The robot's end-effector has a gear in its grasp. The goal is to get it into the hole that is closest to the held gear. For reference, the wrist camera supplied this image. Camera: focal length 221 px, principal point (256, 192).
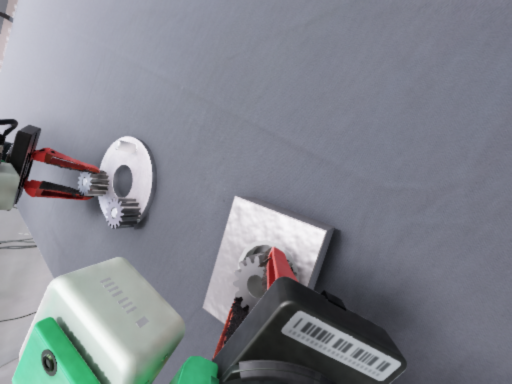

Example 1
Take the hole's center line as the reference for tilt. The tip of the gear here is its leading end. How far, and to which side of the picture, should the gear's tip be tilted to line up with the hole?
5° to the left

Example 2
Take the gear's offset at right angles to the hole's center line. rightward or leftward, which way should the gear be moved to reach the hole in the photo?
leftward

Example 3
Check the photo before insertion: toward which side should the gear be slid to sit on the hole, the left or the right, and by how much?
The left, 8 mm

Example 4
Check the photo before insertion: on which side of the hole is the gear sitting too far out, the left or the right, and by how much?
The right, 8 mm
